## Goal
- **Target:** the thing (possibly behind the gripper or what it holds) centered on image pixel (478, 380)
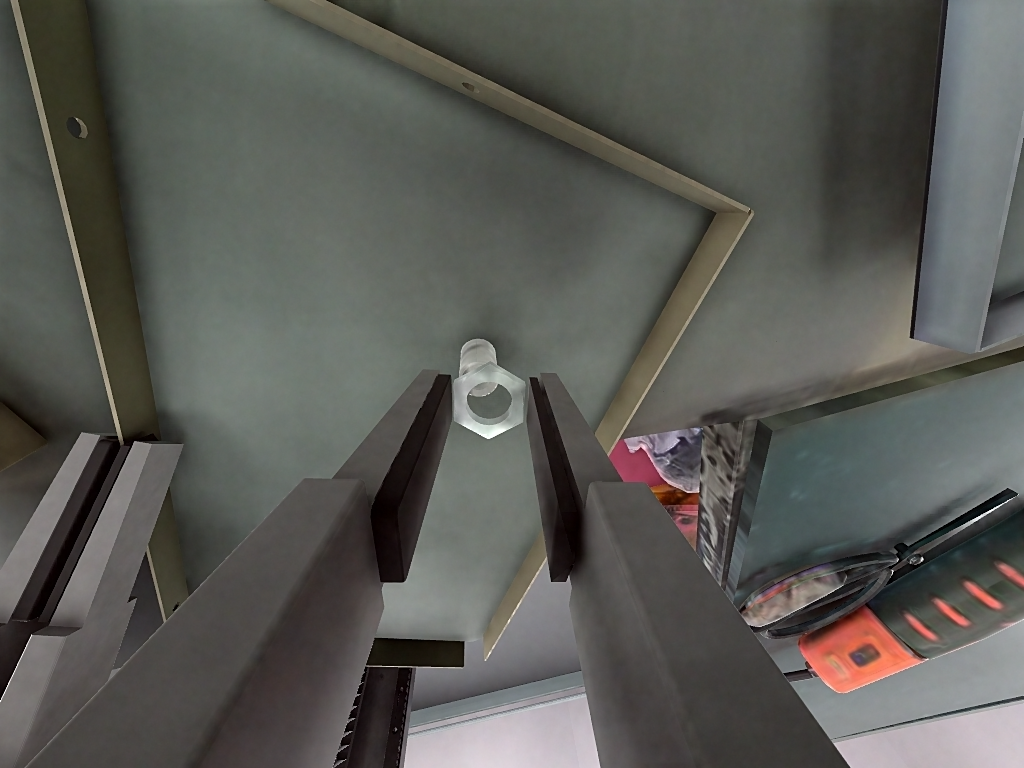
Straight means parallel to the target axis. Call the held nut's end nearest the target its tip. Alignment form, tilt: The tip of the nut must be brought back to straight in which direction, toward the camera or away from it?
The tip must be brought back 10° toward the camera.
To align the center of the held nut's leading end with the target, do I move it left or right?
left
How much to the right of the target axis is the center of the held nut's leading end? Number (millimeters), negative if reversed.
+2.6
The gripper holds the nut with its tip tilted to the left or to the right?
The tip is tilted to the right.
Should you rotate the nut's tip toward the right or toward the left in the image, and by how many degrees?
Toward the left, 3°
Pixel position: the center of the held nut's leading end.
[489, 398]
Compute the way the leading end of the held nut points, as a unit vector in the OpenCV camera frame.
[-0.05, -0.34, 0.94]
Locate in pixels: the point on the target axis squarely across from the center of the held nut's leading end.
[479, 397]
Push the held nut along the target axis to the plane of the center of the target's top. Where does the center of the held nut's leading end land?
[488, 381]
